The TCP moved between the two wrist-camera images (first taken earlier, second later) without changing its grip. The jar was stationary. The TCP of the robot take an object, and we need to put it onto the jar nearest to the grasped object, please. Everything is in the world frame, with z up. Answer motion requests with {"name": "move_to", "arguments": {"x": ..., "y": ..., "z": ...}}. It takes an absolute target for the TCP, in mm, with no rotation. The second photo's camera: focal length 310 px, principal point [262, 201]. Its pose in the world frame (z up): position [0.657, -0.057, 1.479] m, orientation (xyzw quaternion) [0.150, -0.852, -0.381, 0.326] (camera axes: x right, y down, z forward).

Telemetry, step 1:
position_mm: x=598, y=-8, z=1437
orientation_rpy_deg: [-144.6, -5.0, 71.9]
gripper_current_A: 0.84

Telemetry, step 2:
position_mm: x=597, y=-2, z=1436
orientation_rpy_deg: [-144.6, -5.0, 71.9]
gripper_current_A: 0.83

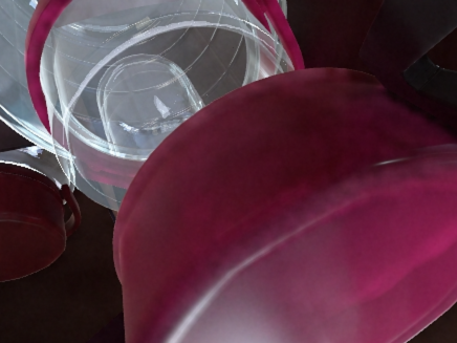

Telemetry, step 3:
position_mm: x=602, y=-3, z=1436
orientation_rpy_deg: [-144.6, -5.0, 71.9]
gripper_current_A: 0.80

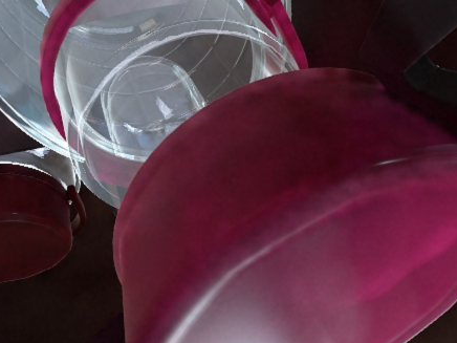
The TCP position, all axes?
x=602, y=-3, z=1436

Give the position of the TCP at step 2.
x=597, y=-2, z=1436
